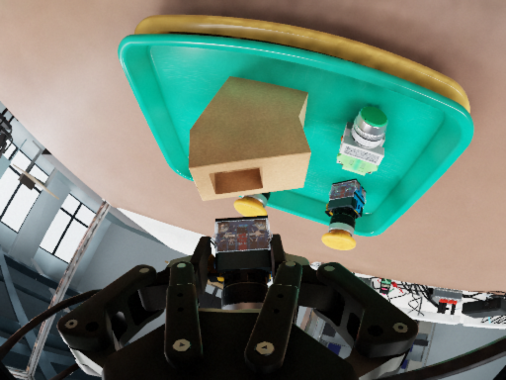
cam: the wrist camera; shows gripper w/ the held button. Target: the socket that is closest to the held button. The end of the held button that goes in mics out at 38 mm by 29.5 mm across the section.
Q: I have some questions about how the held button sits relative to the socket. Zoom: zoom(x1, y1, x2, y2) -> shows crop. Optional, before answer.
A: zoom(130, 130, 320, 320)
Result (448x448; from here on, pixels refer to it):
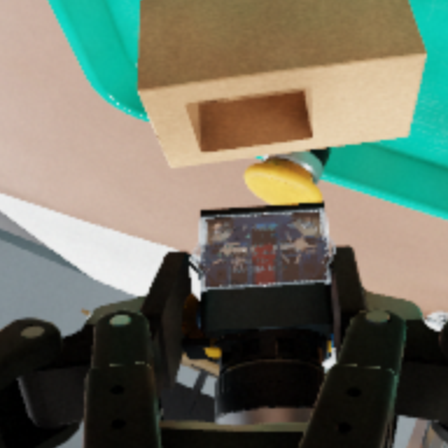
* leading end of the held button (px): (265, 232)
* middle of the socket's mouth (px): (252, 122)
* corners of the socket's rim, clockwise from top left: (184, 103), (311, 86), (312, 138), (201, 153)
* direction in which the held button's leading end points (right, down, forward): [-0.06, -0.77, 0.64]
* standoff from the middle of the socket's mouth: 38 mm
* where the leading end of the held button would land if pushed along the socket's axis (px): (252, 124)

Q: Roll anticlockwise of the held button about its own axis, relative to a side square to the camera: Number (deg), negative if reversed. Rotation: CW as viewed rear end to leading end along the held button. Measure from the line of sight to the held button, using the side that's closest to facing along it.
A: 3

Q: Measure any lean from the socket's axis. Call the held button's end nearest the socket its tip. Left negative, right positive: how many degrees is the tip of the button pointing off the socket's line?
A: 4°

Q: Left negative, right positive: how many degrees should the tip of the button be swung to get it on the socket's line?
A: -4°

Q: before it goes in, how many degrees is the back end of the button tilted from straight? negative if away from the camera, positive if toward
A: +9°
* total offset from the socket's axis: 2 mm
